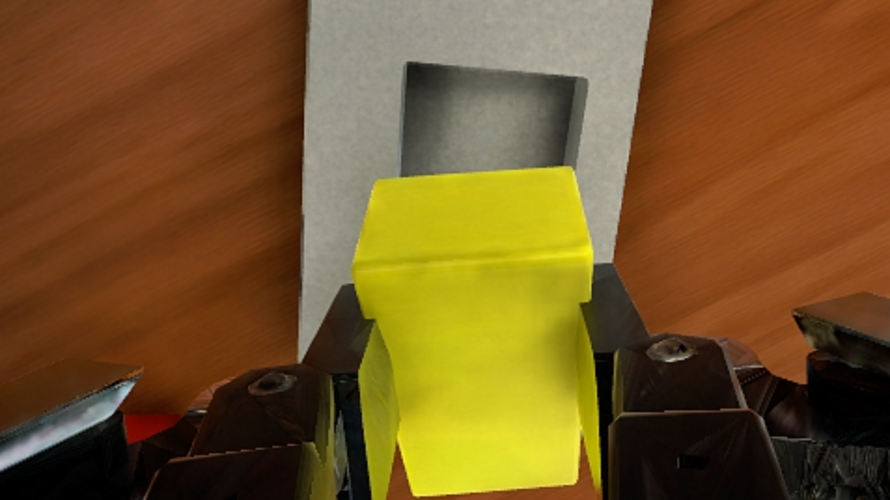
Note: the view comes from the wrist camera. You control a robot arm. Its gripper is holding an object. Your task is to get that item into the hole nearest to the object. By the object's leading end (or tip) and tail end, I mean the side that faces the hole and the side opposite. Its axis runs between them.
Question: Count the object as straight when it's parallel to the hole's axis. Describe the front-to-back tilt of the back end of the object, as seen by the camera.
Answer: Leaning away from the camera

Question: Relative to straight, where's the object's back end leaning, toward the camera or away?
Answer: It's leaning away from the camera.

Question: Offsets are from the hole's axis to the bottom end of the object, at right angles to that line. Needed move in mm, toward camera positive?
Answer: 5.5 mm

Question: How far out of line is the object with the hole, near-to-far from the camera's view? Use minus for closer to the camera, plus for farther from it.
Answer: +5.5 mm

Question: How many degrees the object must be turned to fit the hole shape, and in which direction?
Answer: 9.1° clockwise
